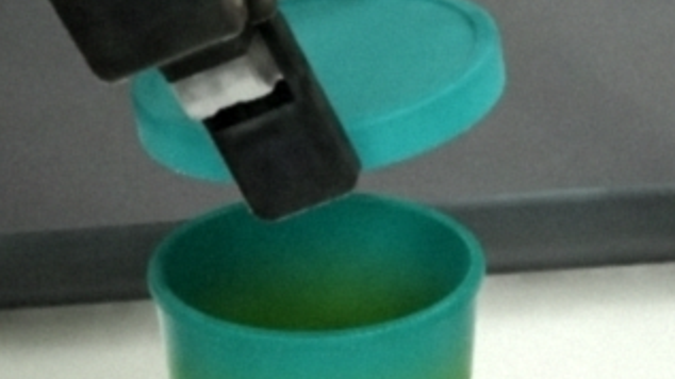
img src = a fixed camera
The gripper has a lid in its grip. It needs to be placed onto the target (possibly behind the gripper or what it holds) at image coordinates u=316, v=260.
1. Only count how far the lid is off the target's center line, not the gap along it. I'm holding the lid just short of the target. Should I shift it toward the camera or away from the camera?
I should shift it toward the camera.

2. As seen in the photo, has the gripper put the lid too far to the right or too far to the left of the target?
It has put it too far to the right.

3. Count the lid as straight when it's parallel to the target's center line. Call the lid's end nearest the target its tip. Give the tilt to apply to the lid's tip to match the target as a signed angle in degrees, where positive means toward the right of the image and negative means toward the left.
-8°
